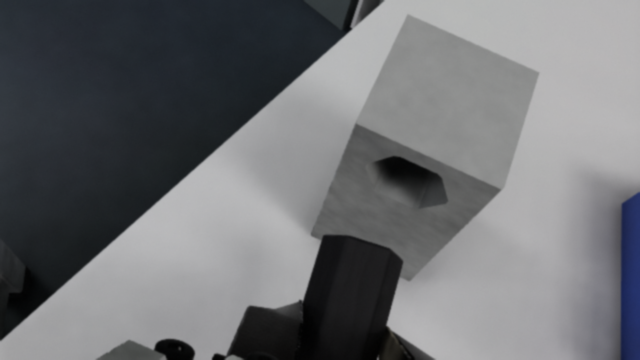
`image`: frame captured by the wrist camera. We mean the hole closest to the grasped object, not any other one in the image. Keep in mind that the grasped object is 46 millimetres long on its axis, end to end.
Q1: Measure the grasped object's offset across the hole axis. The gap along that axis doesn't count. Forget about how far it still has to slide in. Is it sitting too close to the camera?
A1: No
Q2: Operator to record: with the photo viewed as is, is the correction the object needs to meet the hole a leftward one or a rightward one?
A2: Rightward
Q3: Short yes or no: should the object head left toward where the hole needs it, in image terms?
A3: No
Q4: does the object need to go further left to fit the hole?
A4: no
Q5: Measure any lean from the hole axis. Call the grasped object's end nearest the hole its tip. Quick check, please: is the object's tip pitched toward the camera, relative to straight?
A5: Yes
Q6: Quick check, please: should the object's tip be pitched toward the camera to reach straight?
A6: No
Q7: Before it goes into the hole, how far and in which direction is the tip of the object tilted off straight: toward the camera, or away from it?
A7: 15° toward the camera
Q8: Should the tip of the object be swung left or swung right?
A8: It should be swung right.
